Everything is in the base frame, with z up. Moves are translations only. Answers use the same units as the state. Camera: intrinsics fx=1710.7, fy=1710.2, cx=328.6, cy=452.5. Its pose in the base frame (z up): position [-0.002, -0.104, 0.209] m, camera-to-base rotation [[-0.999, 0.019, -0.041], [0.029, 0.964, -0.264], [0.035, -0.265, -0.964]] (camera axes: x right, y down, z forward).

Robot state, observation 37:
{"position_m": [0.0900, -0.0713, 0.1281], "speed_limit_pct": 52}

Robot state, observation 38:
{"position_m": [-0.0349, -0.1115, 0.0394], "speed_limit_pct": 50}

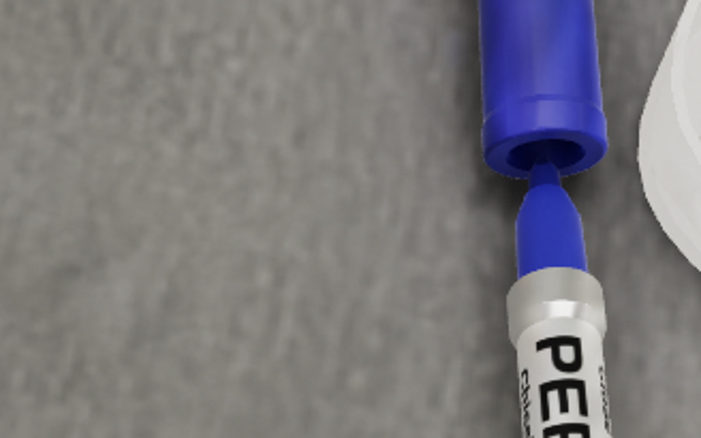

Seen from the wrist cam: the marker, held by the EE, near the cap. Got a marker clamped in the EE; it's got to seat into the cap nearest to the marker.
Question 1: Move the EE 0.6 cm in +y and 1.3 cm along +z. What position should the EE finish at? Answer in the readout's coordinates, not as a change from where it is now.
[-0.0349, -0.1055, 0.0524]
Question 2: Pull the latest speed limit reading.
50%
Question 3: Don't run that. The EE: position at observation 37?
[0.0900, -0.0713, 0.1281]
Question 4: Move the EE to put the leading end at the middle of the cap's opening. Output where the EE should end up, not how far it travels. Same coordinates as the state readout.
[-0.0353, -0.1119, 0.0393]
